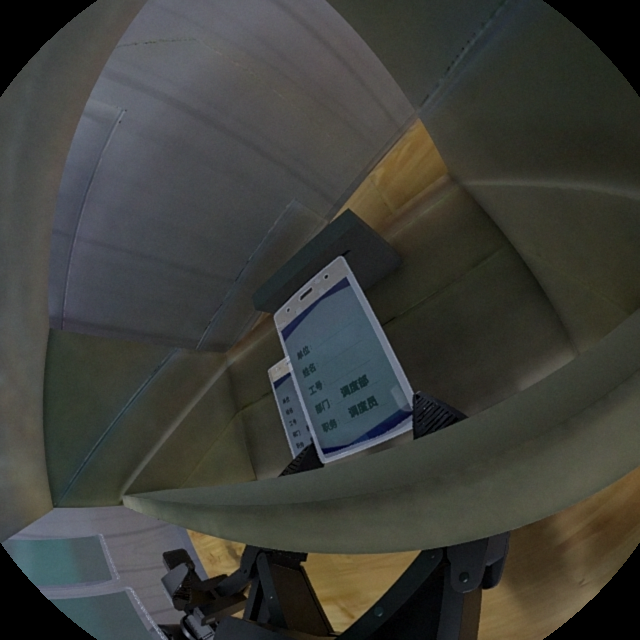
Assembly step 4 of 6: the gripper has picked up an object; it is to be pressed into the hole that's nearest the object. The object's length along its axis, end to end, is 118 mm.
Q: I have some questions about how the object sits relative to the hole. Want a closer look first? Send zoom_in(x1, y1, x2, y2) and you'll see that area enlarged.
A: zoom_in(60, 130, 430, 500)
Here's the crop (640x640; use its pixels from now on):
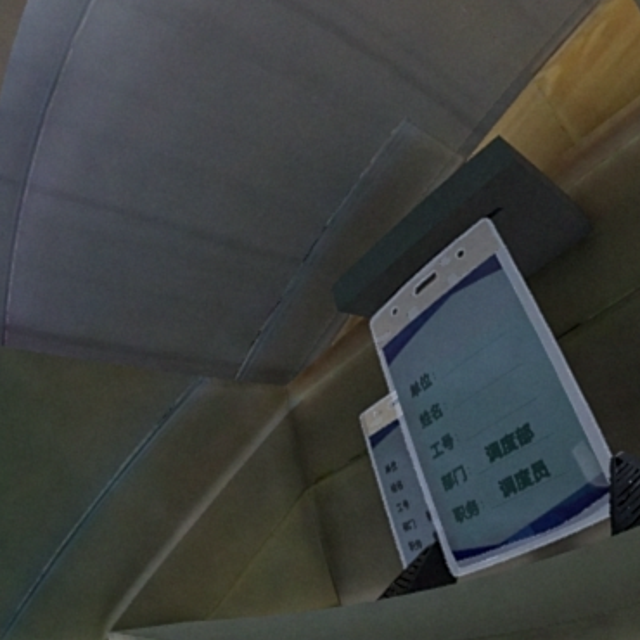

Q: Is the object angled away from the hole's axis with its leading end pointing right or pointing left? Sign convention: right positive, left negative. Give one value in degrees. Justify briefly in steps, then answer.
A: Leading end at [421, 271]
50 mm back along its center line: [462, 373]
If it were straight, that would be at [459, 377]
The difference has a component of 3.9 px right
At about 2.7 px/mm, that's 3.9 / 2.7 = 1.4 mm
Its tail end leans asin(1.4 / 50) = 2° that way, so its leading end points left
Answer: -2

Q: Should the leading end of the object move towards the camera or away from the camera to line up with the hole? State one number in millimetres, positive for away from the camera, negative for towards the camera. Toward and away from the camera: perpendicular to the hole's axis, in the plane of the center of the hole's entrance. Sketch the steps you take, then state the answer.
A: Leading end at [421, 271], hole at [437, 257]
Gap along the axis ≈ 10.3 mm
Pushed straight in, it lands at [415, 253]
Its miss has a component of 12.1 px towards the camera
Scale that way ≈ 1.3 px/mm
Offset = 12.1 / 1.3 = 9.3 mm
Answer: 9.3

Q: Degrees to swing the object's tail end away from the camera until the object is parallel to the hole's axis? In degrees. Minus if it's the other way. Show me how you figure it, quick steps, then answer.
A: Leading end at [421, 271]
50 mm back along its center line: [462, 373]
If it were straight, that would be at [459, 377]
The difference has a component of 2.4 px towards the camera
At about 0.92 px/mm, that's 2.4 / 0.92 = 2.6 mm
Its tail end leans asin(2.6 / 50) = 3° that way, so its leading end points away from the camera
Answer: 3
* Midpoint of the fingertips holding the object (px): [527, 488]
